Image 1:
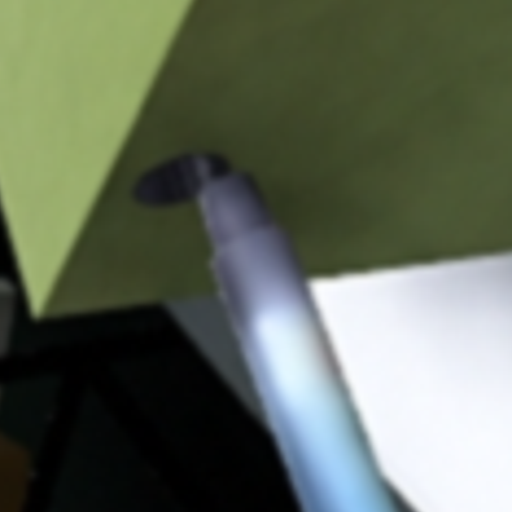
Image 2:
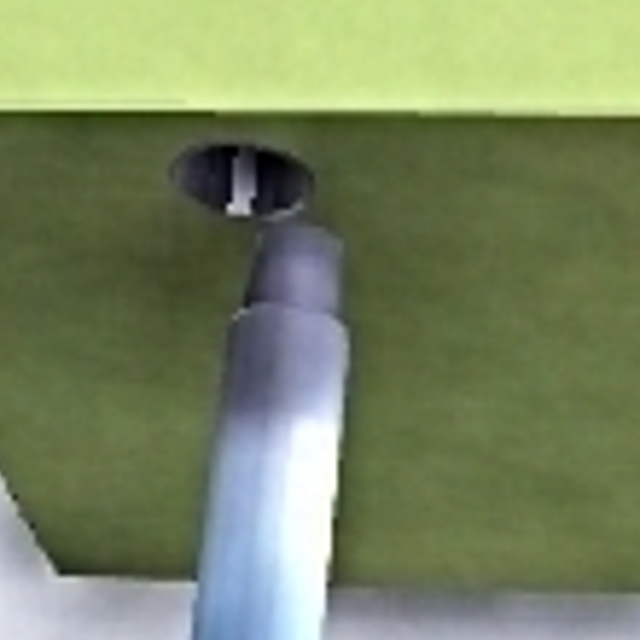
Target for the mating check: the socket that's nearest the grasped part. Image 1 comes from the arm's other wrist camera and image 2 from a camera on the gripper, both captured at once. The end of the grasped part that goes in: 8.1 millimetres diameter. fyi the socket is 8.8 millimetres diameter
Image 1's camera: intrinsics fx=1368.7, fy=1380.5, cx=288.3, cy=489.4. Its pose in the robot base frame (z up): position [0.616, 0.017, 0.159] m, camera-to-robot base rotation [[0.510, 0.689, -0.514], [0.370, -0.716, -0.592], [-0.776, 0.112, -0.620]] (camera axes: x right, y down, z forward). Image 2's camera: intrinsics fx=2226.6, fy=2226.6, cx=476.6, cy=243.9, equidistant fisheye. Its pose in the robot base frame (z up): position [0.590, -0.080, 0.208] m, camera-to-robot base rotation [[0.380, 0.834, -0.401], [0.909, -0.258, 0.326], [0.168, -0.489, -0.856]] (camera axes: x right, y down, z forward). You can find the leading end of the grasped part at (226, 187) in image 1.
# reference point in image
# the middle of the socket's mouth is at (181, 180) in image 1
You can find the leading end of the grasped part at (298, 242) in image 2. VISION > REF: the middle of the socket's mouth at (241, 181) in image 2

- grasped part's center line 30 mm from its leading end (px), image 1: (336, 476)
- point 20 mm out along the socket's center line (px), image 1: (241, 367)
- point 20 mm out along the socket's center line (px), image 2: (210, 453)
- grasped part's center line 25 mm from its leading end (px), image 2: (259, 599)
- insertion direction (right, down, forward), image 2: [0.05, -0.86, 0.50]
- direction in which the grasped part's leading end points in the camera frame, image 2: [0.07, -0.89, 0.45]
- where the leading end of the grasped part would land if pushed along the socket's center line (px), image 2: (302, 201)
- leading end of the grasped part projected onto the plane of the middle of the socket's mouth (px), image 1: (216, 157)

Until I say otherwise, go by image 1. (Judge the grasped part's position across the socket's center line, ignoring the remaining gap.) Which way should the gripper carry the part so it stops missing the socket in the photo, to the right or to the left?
It should carry it to the left.

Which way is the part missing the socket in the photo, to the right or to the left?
It's missing it to the right.

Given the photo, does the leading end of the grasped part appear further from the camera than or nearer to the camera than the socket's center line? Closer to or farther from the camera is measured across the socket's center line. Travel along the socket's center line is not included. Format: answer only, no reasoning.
nearer

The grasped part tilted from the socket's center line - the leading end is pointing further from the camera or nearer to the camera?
nearer

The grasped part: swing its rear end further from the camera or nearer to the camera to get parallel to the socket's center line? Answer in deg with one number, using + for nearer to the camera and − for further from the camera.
3
